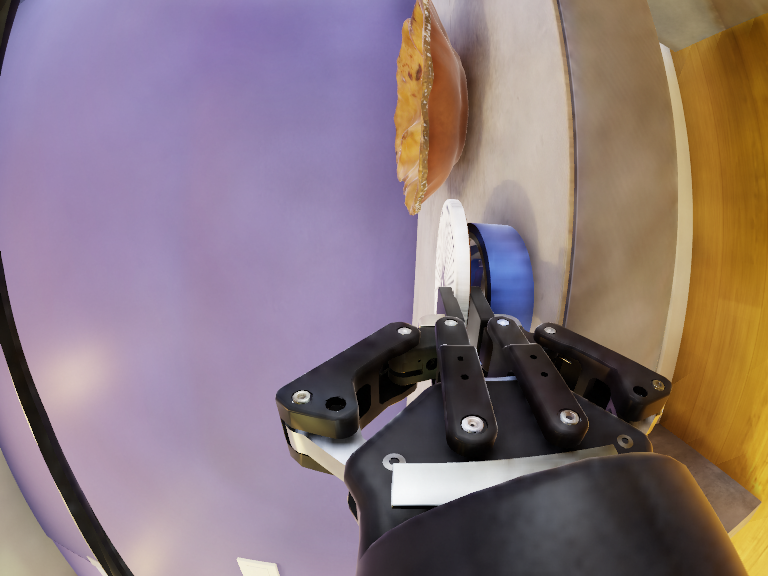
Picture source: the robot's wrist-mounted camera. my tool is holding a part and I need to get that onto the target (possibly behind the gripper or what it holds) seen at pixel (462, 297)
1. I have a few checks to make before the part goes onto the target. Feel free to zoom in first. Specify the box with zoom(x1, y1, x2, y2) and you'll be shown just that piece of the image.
zoom(270, 90, 620, 440)
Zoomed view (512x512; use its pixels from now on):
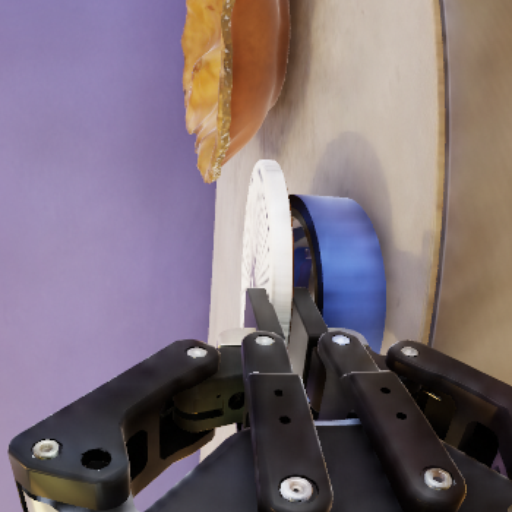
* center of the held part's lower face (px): (270, 284)
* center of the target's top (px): (281, 303)
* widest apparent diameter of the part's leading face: 247 px
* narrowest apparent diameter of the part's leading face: 40 px
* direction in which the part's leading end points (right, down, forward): [1.00, 0.03, -0.06]
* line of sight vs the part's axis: 81°
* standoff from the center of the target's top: 6.6 mm
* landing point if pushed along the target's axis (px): (285, 284)

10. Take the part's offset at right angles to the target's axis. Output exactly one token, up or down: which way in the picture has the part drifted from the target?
up

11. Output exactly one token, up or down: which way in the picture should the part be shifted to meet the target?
down

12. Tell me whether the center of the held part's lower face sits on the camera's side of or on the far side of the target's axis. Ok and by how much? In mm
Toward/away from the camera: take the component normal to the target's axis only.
4.2 mm to the camera's side

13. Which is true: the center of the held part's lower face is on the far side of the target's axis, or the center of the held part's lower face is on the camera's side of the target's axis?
camera's side

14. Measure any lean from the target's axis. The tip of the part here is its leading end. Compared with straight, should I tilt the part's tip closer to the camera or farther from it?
Farther from the camera.
